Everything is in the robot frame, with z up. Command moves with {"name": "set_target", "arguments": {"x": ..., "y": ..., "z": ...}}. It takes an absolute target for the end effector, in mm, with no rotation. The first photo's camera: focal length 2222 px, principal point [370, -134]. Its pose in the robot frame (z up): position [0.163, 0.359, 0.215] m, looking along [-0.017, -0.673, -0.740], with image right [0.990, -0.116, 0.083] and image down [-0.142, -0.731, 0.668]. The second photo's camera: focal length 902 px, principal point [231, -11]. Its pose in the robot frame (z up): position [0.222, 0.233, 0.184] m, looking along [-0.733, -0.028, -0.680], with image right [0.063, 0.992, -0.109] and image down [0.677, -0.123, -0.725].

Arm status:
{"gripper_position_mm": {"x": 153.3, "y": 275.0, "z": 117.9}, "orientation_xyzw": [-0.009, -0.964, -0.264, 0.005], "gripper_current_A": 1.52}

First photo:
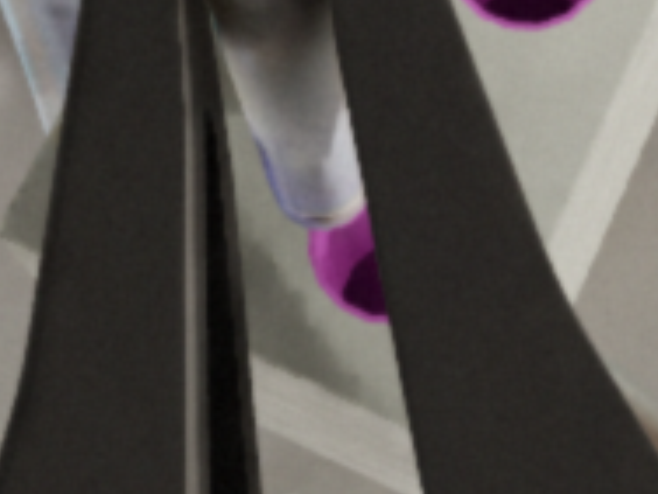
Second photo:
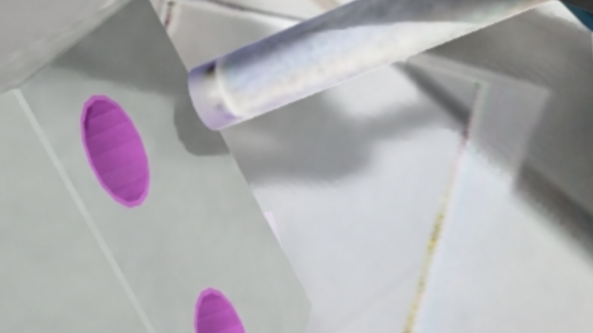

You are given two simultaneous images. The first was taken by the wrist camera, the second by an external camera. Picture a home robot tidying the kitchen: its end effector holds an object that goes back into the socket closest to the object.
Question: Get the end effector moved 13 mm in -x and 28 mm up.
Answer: {"name": "set_target", "arguments": {"x": 140.3, "y": 275.0, "z": 145.9}}
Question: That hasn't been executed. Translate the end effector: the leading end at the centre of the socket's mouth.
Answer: {"name": "set_target", "arguments": {"x": 157.7, "y": 264.3, "z": 116.1}}
